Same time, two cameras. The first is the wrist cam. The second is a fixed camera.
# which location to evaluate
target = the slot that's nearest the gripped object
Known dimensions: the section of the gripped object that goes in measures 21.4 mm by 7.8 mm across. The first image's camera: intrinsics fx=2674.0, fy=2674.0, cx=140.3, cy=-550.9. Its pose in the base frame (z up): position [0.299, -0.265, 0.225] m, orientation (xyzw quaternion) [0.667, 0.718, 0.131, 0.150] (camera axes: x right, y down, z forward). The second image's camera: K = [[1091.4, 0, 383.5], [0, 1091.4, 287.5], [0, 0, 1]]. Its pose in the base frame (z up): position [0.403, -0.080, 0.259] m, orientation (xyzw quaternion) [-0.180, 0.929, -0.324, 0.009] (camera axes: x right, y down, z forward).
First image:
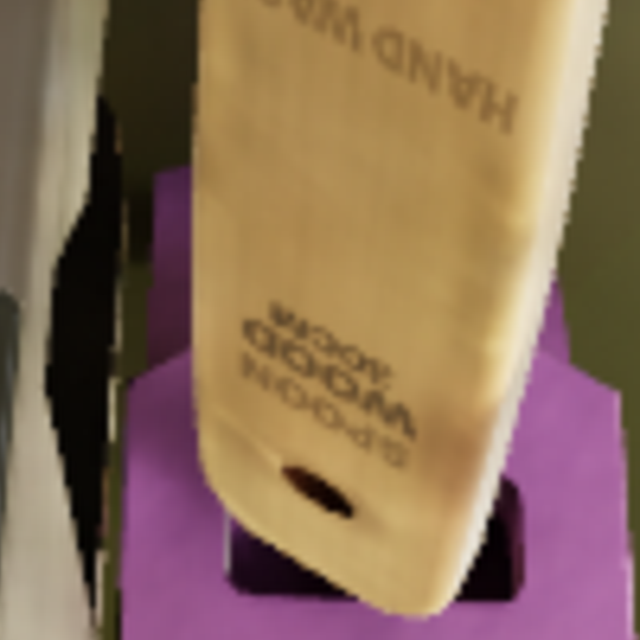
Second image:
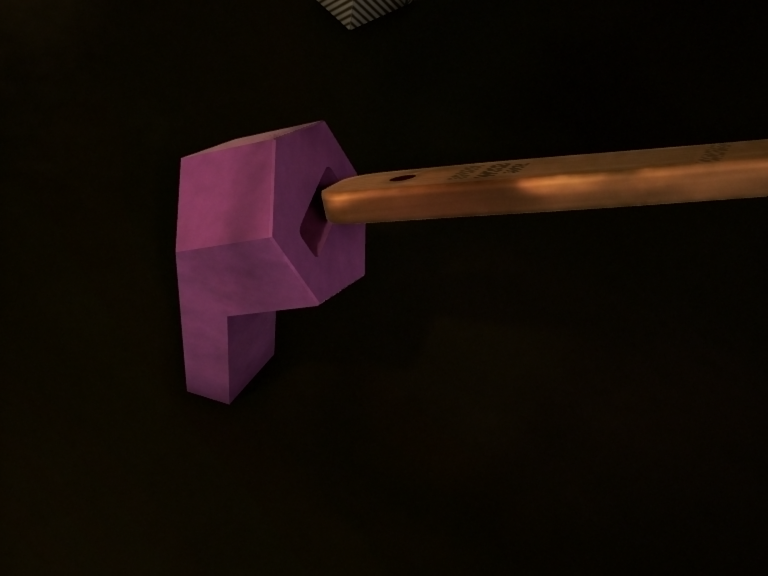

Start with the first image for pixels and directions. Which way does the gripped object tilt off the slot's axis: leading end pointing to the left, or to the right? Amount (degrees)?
left, 1°
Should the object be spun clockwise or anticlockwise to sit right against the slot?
anticlockwise
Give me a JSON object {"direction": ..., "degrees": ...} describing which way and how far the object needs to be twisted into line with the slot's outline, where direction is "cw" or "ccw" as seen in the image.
{"direction": "ccw", "degrees": 29}
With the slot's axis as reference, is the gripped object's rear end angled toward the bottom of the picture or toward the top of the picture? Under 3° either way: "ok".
up
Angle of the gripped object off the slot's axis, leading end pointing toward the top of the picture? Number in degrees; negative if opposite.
-4
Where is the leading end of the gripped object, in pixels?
(336, 533)
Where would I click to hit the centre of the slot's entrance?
(373, 535)
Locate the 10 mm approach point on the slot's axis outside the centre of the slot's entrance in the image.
(377, 504)
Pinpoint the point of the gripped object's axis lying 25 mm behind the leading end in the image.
(345, 424)
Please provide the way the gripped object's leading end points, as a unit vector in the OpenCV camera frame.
[0.03, 0.62, 0.78]
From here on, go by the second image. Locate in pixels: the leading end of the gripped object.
(330, 200)
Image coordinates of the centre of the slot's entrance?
(322, 210)
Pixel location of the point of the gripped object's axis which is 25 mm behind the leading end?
(426, 190)
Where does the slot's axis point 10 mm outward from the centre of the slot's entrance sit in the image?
(358, 204)
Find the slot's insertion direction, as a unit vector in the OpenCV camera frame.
[-0.86, 0.10, 0.49]
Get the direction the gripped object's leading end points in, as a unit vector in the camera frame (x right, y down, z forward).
[-0.89, 0.05, 0.45]
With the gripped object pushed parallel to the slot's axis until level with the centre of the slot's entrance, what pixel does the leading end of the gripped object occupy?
(325, 201)
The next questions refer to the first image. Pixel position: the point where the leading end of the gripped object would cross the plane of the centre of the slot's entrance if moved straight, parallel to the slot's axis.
(335, 536)
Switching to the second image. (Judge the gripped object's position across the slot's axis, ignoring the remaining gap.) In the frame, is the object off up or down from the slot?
up
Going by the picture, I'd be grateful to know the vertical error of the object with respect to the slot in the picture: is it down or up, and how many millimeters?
Up, 2.0 mm
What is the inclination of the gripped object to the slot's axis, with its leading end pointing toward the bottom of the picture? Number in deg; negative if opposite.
-3
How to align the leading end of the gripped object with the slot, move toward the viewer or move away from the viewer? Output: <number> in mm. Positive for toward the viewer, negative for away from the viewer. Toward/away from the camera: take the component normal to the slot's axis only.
+2.1
